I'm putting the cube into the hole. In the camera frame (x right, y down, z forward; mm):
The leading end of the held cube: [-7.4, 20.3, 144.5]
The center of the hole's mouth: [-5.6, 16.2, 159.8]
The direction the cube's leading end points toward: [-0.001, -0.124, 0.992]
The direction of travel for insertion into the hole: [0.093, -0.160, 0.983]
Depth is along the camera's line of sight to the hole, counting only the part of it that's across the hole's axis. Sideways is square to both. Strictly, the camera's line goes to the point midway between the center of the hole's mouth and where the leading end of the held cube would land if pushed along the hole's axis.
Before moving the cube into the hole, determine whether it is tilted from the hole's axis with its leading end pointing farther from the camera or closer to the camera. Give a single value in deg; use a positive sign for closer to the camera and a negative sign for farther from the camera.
-4

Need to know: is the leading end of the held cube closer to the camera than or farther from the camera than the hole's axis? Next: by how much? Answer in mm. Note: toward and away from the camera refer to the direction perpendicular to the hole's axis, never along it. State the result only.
farther, 1.5 mm

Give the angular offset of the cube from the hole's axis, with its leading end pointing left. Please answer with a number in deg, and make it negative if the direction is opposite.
4
